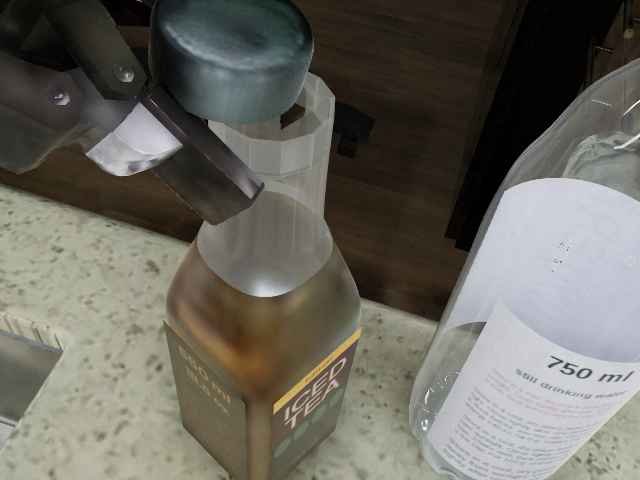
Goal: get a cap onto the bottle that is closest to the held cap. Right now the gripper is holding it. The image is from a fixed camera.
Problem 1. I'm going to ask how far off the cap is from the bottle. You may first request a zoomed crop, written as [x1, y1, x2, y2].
[90, 0, 420, 330]
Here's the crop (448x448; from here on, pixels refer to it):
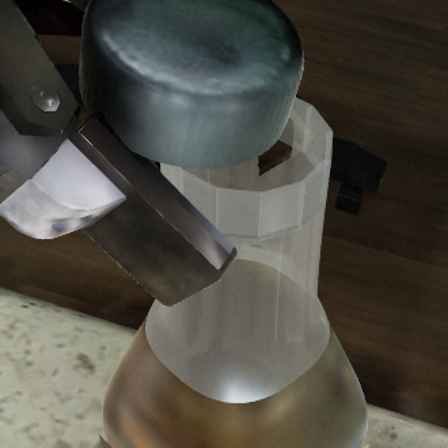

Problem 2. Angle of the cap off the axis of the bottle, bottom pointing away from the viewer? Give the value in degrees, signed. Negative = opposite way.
4.7

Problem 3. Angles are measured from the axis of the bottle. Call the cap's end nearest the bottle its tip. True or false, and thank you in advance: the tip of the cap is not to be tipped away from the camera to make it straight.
True

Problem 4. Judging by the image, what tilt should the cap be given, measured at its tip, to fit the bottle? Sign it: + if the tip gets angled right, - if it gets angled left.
9.1°

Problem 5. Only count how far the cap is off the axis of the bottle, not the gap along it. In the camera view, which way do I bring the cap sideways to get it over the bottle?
To the right

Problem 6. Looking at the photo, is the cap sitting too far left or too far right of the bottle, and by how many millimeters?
Too far left, 12.3 mm

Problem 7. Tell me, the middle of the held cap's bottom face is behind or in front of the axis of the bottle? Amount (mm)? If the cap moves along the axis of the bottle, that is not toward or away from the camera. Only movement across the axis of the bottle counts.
behind, 3.8 mm

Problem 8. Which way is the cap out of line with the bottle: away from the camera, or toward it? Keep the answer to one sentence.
It is out of line away from the camera.
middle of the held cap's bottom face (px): (185, 93)
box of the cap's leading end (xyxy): [79, 25, 287, 170]
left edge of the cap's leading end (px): (78, 77)
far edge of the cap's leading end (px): (189, 27)
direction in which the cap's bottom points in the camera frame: [-0.25, 0.55, 0.79]
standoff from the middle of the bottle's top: 7.3 mm
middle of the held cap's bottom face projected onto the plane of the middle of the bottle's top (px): (186, 123)
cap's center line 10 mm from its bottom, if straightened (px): (184, 50)
